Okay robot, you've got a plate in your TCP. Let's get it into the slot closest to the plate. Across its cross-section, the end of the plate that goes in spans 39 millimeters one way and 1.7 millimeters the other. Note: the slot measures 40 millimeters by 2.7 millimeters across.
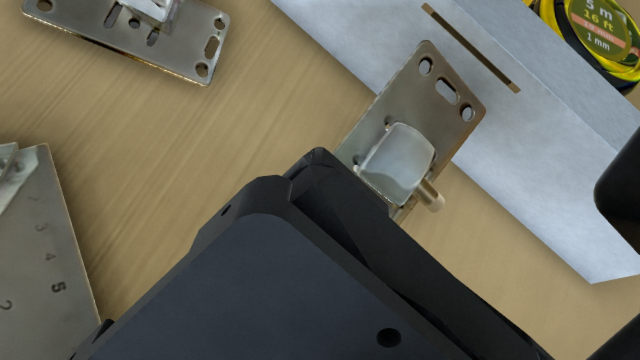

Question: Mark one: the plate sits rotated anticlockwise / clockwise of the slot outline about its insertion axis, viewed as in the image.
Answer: clockwise
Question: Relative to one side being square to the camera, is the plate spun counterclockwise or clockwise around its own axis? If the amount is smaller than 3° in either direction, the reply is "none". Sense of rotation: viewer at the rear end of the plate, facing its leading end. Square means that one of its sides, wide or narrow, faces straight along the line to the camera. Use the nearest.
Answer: clockwise
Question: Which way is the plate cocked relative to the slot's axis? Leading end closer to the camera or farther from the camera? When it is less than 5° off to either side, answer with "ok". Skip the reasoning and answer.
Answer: closer
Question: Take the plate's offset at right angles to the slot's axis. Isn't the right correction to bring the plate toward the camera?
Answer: No
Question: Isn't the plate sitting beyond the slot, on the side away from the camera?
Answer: No
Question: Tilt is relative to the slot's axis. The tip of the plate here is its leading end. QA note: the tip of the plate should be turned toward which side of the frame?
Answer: Left
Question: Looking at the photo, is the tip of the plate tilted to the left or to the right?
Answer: To the right.
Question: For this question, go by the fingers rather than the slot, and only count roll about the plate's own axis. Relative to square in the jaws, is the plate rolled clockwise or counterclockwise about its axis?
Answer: clockwise
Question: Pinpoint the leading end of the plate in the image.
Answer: (458, 74)
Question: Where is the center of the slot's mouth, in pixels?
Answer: (471, 48)
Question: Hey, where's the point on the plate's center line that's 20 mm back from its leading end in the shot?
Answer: (423, 118)
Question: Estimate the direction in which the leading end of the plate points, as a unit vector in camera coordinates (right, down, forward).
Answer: [0.62, -0.79, 0.05]
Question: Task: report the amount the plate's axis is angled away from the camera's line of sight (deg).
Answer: 71
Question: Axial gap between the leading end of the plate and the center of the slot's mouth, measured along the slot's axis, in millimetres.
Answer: 21.7 mm
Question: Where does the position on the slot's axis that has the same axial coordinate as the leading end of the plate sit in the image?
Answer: (447, 84)
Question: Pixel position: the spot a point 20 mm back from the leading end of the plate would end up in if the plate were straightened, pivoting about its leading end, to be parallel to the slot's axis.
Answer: (433, 110)
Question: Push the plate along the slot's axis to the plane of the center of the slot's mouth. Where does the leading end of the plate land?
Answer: (482, 38)
